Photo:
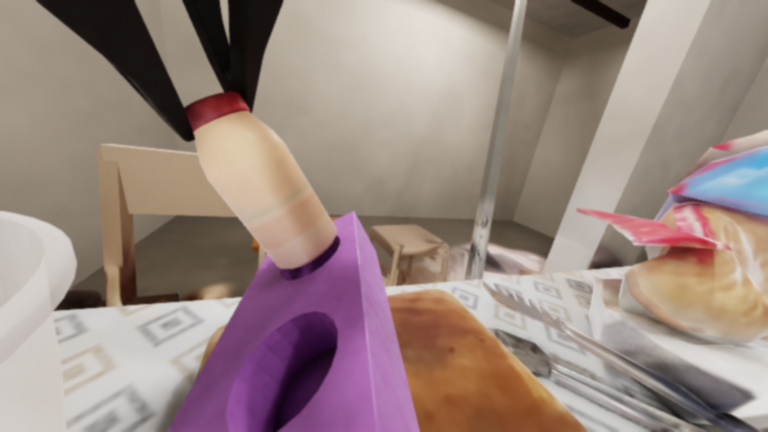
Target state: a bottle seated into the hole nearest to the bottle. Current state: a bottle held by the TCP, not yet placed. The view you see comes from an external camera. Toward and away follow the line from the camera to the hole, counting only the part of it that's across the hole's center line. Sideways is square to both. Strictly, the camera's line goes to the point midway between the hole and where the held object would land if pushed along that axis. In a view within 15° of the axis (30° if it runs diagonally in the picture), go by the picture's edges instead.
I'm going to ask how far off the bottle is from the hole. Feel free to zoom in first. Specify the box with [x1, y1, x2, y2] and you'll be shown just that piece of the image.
[170, 40, 420, 290]
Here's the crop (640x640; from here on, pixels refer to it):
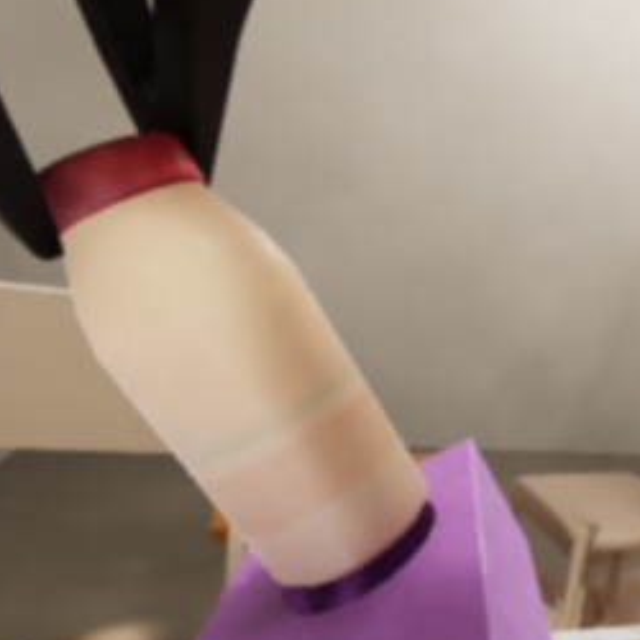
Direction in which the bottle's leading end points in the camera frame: [0.40, 0.82, 0.40]
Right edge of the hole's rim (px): (431, 502)
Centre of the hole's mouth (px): (359, 551)
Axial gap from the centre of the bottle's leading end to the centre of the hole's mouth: 3.7 mm
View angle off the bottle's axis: 68°
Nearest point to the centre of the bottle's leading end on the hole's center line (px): (351, 538)
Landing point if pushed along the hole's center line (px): (366, 546)
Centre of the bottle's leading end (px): (358, 533)
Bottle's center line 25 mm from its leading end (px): (292, 439)
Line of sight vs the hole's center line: 66°
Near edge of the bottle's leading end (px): (377, 560)
